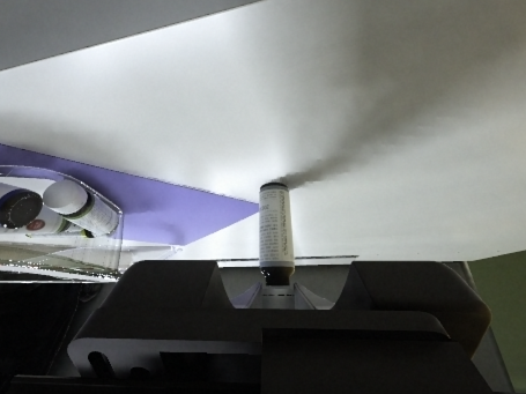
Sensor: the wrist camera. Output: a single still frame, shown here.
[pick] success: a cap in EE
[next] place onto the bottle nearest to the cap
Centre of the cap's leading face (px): [277, 289]
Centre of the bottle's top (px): [277, 285]
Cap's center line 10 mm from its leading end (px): [278, 307]
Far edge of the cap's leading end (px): [277, 289]
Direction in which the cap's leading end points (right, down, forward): [0.01, -0.86, 0.51]
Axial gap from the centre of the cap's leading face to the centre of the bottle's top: 2 mm
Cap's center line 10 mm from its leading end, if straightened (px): [278, 307]
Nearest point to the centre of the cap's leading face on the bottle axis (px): [277, 289]
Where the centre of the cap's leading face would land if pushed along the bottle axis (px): [277, 285]
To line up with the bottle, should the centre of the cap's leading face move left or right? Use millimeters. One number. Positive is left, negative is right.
0
